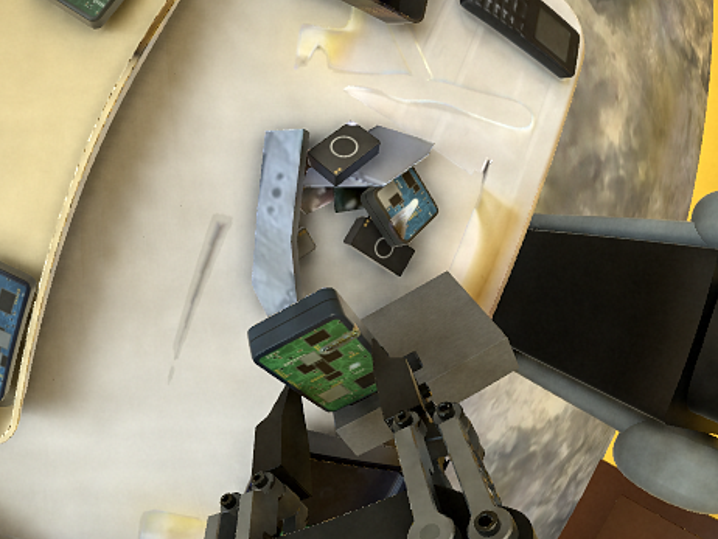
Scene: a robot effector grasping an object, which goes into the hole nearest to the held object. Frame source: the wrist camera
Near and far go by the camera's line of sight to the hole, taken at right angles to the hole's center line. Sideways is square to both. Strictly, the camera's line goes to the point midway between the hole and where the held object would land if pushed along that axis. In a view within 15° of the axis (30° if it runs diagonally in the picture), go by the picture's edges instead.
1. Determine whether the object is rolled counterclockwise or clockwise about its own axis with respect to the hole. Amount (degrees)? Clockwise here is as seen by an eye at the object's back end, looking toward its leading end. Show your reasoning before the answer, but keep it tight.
Across its leading end, its midline runs from [328, 401] to [393, 369]
Matched to the hole, that would run from [329, 403] to [392, 368]
So it's rolled about 3° clockwise
Final answer: clockwise, 3°
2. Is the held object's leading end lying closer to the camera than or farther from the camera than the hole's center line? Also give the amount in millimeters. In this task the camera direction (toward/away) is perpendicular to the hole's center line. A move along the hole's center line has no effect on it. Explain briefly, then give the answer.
Leading end at [360, 386], hole at [383, 378]
Gap along the axis ≈ 4.0 mm
Pushed straight in, it lands at [364, 391]
Its miss has a component of 0.4 px closer to the camera
Scale that way ≈ 1.17 px/mm
Offset = 0.4 / 1.17 = 0.3 mm
Final answer: closer, 0.3 mm
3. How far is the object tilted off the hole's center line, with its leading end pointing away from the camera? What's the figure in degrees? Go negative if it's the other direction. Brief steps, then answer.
If it were straight, the object would be seen about 55° from end-on
It's seen about 30° from end-on
Its back end leans 55 - 30 = 25° closer to the camera, so its leading end points farther from the camera
Final answer: 25
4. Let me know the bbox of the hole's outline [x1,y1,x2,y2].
[345, 350, 424, 406]
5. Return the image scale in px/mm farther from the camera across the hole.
1.2
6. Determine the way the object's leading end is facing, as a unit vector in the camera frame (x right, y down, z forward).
[0.37, 0.54, 0.76]
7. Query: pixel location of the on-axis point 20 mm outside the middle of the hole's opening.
[364, 349]
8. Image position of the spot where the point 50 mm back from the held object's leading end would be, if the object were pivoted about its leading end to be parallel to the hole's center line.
[307, 310]
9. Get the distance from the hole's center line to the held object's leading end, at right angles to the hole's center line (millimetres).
11.7 mm
